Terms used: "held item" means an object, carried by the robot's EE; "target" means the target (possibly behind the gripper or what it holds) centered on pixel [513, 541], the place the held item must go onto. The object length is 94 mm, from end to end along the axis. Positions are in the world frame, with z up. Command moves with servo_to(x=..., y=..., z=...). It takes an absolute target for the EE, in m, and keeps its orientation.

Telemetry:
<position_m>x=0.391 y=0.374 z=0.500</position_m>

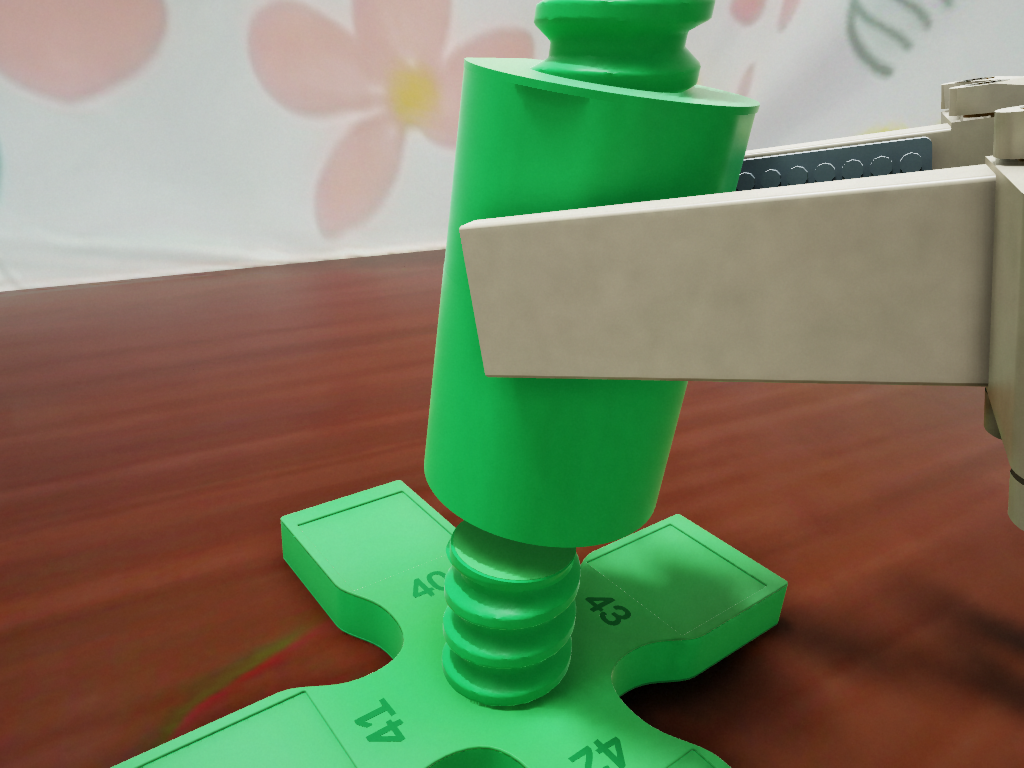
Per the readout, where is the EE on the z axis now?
0.500 m
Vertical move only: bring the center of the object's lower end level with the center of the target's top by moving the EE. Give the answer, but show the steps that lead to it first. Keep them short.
Now at x=0.391 y=0.374 z=0.500
Move by x=0.000 y=0.000 z=-0.007
x: 0.391 + 0.000 = 0.391
y: 0.374 + 0.000 = 0.374
z: 0.500 - 0.007 = 0.493
Final answer: servo_to(x=0.391, y=0.374, z=0.493)
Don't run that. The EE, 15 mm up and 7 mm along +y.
servo_to(x=0.391, y=0.381, z=0.515)
